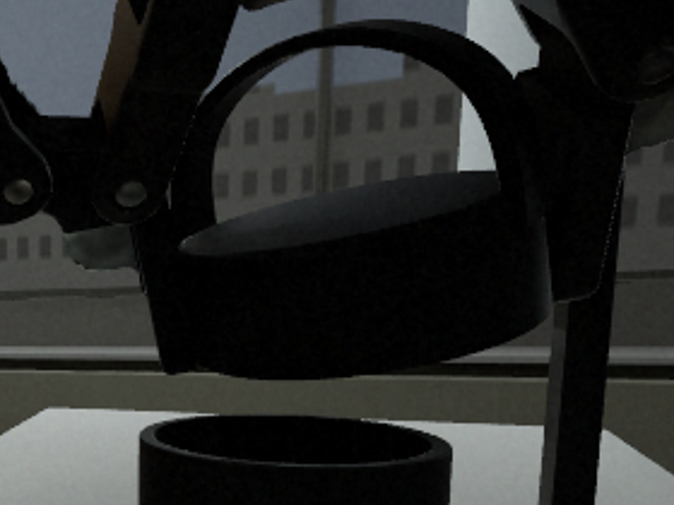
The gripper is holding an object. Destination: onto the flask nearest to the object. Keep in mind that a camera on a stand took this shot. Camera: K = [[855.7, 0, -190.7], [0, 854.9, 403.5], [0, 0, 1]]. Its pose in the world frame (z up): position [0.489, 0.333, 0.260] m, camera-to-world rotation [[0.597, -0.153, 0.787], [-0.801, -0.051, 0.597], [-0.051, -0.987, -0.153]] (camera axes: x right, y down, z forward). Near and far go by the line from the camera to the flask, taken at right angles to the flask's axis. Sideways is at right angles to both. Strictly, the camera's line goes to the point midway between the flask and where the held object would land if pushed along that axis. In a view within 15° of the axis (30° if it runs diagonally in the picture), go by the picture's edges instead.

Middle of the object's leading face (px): [353, 329]
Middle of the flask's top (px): [283, 436]
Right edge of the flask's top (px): [454, 444]
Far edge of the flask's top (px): [288, 413]
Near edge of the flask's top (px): [277, 466]
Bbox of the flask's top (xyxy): [136, 413, 450, 468]
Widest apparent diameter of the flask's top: 314 px
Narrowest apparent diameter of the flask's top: 53 px
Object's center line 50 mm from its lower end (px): [317, 73]
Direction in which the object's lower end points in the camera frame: [0.28, 0.93, 0.23]
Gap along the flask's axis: 1.90 cm
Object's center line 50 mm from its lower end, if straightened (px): [365, 66]
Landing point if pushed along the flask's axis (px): [349, 423]
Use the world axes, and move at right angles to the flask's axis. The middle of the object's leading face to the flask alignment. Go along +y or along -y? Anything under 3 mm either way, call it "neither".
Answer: +y
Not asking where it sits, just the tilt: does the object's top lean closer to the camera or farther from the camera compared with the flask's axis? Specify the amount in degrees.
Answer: Closer, 11°
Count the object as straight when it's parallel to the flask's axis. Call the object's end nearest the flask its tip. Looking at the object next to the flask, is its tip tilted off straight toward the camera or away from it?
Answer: Its tip is tilted off away from the camera.
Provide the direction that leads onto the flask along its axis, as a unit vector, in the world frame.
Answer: [0.00, 0.00, -1.00]
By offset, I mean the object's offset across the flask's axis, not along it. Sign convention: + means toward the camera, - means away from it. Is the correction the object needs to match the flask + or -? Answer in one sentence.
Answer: The correction is +.
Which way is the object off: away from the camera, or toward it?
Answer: away
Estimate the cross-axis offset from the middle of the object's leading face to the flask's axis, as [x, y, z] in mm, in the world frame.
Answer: [-18.3, 9.2, 0.0]
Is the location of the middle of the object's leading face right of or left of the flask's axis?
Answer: Right
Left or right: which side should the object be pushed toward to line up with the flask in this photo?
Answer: left
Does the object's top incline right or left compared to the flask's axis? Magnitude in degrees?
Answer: Left, 9°
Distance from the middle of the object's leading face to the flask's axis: 2.05 cm
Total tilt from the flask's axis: 14°
